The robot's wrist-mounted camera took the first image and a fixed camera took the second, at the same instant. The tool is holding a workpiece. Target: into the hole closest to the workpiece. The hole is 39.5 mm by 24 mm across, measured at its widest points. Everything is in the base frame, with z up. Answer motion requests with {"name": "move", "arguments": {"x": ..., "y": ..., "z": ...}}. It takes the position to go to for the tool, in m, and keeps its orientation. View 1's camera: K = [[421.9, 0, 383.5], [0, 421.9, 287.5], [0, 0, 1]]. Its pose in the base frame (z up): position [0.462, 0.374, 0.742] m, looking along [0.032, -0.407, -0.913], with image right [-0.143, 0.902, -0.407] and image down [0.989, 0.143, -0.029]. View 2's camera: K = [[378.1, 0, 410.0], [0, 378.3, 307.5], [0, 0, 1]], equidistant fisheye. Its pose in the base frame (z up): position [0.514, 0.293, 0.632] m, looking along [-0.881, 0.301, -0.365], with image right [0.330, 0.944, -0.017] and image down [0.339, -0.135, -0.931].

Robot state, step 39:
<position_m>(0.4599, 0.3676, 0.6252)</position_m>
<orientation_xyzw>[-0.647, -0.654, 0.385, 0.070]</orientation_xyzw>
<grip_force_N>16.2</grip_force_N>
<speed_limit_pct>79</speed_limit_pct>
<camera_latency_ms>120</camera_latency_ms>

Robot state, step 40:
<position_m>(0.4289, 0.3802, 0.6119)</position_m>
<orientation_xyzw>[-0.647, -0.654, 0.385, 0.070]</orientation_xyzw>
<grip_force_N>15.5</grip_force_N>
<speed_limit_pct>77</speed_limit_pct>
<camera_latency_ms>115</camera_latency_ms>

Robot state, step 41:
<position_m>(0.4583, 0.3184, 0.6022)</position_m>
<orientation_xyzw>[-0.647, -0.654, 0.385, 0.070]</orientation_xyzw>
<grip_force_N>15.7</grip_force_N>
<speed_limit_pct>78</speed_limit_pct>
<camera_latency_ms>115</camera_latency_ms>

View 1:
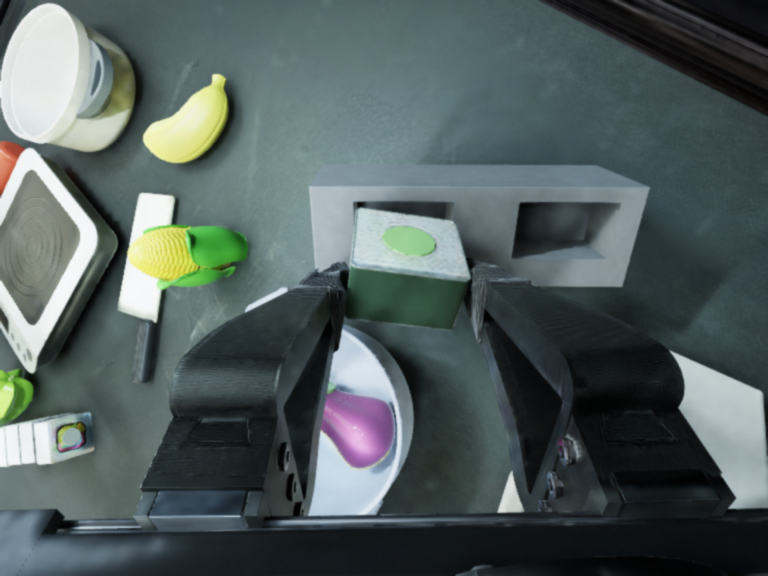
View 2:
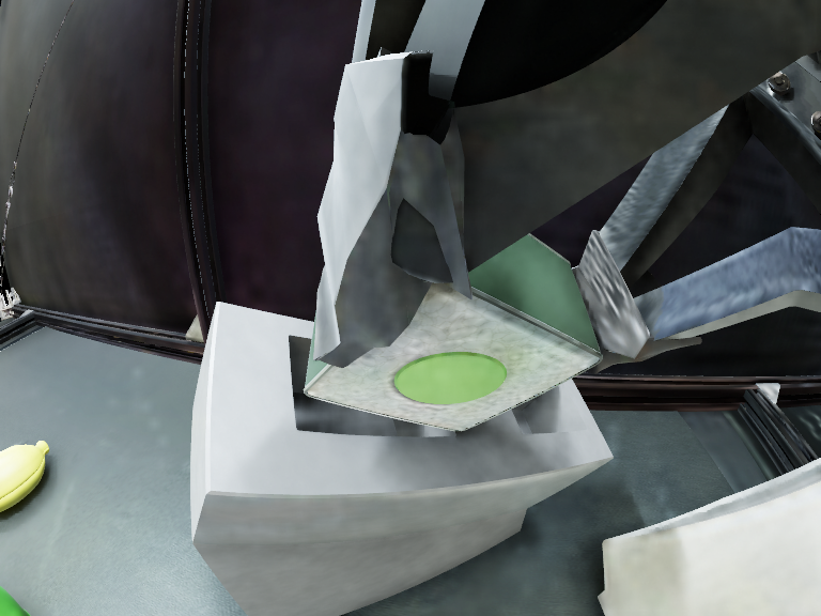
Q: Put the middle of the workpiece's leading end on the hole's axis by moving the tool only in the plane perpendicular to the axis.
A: {"name": "move", "arguments": {"x": 0.4579, "y": 0.3191, "z": 0.6021}}
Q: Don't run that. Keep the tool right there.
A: {"name": "move", "arguments": {"x": 0.4583, "y": 0.3184, "z": 0.6022}}
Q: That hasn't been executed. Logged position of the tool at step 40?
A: (0.4289, 0.3802, 0.6119)
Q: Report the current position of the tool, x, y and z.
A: (0.4583, 0.3184, 0.6022)
